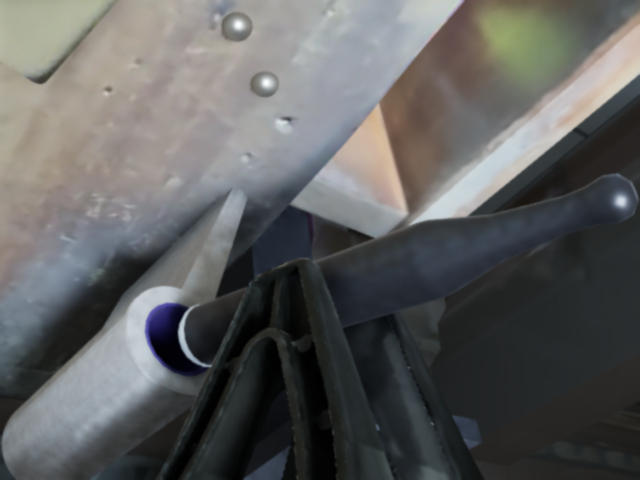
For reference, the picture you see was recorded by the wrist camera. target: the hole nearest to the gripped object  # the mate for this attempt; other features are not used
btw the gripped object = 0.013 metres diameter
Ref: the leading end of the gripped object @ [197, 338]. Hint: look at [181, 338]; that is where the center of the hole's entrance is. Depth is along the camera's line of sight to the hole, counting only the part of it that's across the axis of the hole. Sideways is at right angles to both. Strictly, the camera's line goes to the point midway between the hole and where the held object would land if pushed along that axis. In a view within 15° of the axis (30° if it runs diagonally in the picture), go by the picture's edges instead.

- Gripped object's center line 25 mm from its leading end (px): [284, 308]
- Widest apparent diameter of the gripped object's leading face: 58 px
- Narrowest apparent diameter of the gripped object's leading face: 43 px
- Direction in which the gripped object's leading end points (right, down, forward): [-0.75, 0.30, 0.58]
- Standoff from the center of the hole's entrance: 4 mm
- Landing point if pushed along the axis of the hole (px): [185, 347]
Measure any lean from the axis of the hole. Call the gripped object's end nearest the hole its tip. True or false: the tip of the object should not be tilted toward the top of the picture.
True
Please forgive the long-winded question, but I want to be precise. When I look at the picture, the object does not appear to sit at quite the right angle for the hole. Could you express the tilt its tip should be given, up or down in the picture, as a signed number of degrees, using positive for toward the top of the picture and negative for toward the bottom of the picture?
-14°
